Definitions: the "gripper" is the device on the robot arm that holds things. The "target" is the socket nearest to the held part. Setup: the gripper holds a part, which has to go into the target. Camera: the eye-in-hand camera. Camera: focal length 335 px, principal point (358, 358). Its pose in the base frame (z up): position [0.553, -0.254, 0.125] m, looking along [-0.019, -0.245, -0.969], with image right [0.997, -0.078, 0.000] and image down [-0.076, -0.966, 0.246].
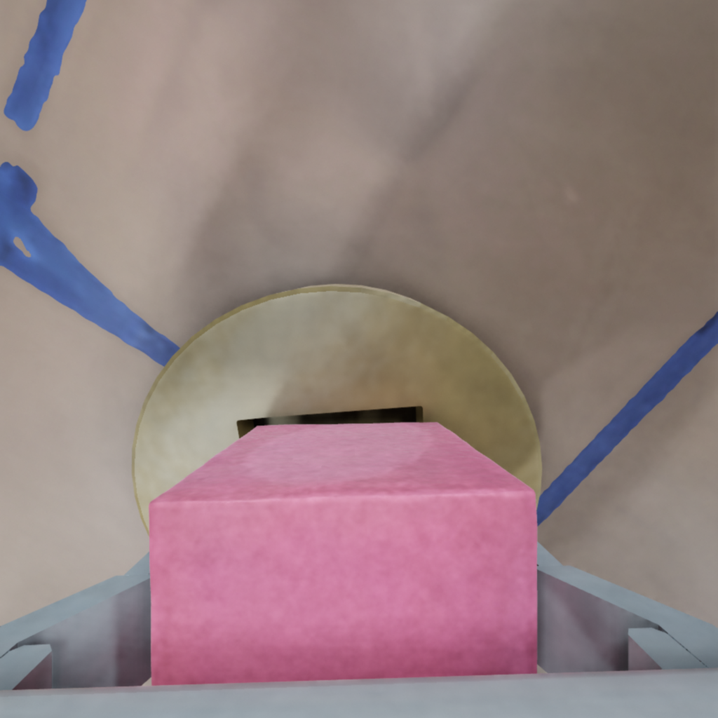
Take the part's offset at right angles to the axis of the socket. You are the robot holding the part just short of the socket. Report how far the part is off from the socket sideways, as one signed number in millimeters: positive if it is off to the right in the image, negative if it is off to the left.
+4.2 mm
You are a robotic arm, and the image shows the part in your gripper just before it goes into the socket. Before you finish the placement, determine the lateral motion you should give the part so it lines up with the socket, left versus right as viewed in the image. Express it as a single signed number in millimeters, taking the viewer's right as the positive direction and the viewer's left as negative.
-4.2 mm
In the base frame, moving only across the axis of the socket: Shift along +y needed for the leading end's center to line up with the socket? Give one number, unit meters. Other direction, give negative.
0.0005
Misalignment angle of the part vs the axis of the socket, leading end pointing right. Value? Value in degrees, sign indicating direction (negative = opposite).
0
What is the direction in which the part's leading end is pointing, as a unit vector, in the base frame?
[-0.04, -0.25, -0.97]
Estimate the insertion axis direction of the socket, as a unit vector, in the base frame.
[0.00, 0.00, -1.00]
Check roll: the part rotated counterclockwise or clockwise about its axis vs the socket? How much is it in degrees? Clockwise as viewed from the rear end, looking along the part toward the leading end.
4° clockwise
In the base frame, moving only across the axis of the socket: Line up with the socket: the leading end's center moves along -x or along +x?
-x
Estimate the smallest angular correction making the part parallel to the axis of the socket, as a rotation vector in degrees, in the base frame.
[15, -3, 0]
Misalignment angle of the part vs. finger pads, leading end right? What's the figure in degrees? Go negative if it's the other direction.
0
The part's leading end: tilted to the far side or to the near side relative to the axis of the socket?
far side
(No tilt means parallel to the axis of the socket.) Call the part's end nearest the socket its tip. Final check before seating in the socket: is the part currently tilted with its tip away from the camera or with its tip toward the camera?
It is tilted with its tip 15° away from the camera.
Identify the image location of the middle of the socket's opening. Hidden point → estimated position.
(337, 494)
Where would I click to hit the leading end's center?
(348, 514)
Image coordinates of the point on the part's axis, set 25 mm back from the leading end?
(347, 560)
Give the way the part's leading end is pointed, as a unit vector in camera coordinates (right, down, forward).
[-0.02, 0.01, 1.00]
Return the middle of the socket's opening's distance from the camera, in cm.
12.7 cm
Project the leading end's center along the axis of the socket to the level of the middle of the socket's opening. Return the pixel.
(349, 495)
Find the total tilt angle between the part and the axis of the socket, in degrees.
15
